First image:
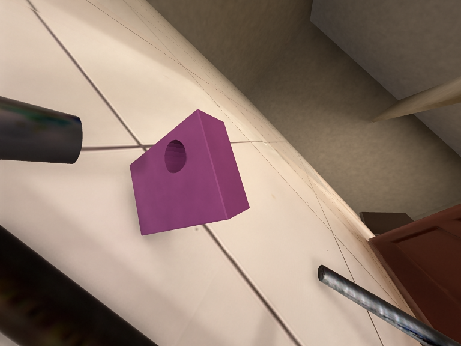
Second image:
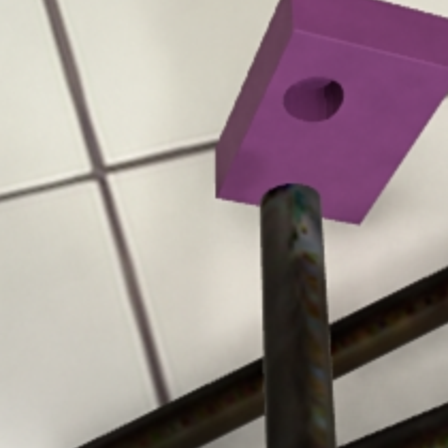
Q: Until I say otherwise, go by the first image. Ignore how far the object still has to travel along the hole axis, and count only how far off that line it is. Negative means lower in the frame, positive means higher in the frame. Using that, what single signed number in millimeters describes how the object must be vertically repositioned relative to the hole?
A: -2.3 mm
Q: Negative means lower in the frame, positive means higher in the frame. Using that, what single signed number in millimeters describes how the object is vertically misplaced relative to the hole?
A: +2.3 mm
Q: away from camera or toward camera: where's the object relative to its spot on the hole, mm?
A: away from camera, 9.8 mm
